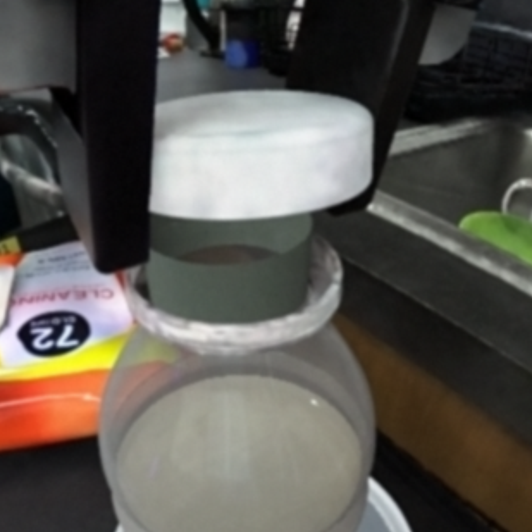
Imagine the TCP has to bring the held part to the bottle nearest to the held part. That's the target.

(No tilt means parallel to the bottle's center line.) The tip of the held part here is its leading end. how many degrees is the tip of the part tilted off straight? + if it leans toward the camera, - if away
+3°

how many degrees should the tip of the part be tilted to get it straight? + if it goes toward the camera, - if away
-3°
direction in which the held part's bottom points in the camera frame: [0.05, 0.79, 0.61]
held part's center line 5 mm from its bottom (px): [242, 138]
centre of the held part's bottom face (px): [244, 172]
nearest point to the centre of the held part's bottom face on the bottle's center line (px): [228, 169]
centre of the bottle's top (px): [232, 258]

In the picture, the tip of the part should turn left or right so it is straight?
left

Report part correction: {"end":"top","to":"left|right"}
{"end":"top","to":"right"}
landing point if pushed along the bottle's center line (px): [246, 262]
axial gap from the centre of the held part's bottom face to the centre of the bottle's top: 15 mm

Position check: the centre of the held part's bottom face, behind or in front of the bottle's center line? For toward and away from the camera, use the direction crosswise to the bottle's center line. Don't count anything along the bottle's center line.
in front

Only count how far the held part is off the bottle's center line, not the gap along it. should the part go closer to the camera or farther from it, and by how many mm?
farther from the camera, 1 mm
